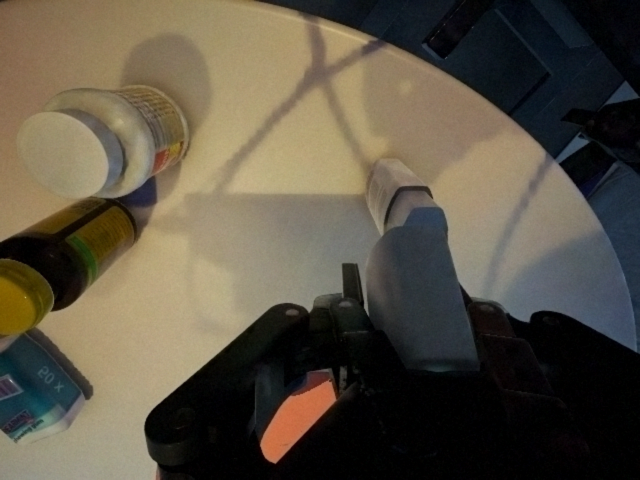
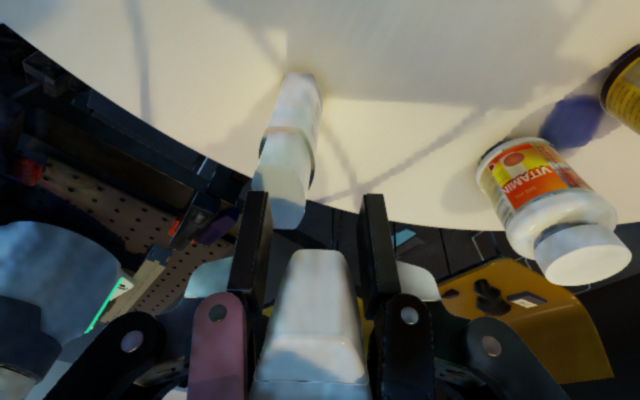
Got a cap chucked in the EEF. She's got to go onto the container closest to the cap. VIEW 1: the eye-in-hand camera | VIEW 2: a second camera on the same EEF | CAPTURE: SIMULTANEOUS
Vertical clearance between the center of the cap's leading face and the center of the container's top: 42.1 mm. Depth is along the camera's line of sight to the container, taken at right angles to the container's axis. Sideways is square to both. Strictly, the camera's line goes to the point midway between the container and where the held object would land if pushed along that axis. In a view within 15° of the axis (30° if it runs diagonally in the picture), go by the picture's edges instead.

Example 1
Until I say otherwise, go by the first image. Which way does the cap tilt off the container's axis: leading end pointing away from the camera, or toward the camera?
Toward
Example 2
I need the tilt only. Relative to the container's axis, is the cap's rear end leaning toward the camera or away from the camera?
Away
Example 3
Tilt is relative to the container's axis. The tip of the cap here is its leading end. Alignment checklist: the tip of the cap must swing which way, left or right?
left
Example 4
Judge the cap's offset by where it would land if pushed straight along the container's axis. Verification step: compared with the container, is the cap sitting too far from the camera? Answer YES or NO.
NO
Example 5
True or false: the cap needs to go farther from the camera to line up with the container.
True
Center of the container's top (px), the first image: (422,245)
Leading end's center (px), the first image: (404,263)
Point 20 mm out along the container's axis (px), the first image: (434,264)
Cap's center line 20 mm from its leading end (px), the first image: (413,313)
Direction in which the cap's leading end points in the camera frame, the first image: [-0.01, -0.80, 0.60]
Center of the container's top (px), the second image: (279,200)
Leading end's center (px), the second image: (316,305)
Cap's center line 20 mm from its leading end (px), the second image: (314,345)
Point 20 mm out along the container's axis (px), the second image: (271,234)
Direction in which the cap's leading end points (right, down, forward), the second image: [0.03, -0.26, 0.97]
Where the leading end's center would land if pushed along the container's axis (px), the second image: (322,222)
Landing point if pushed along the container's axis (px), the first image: (384,221)
